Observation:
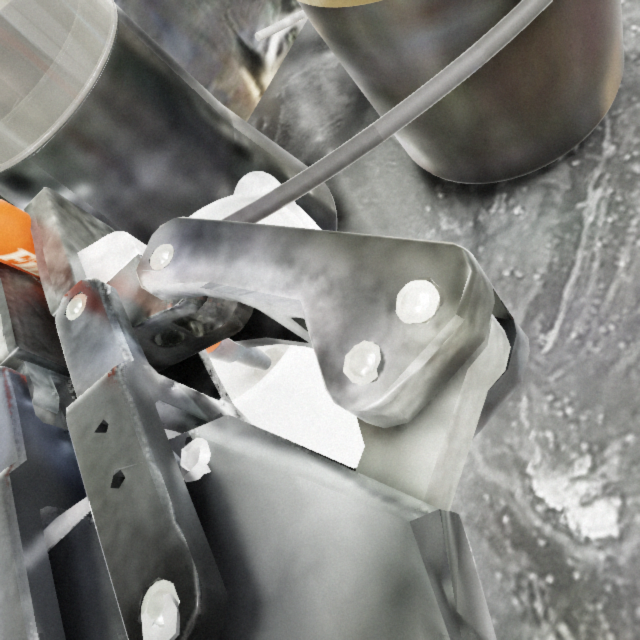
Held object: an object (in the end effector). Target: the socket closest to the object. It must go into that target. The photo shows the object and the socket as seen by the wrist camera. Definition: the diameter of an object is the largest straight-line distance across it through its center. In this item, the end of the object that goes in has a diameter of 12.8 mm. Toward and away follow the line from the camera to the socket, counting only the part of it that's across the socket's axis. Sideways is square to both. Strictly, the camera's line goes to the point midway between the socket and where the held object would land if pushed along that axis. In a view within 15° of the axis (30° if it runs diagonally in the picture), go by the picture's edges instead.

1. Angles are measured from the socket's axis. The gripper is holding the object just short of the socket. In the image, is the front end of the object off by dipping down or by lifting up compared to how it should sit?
up

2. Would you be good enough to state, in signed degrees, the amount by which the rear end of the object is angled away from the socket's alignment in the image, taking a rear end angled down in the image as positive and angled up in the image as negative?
+3°

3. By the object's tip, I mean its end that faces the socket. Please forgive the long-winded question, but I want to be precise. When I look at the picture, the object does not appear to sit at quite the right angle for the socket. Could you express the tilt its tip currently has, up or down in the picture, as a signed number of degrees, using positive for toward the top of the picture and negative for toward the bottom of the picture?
+3°

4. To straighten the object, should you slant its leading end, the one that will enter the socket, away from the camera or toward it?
toward
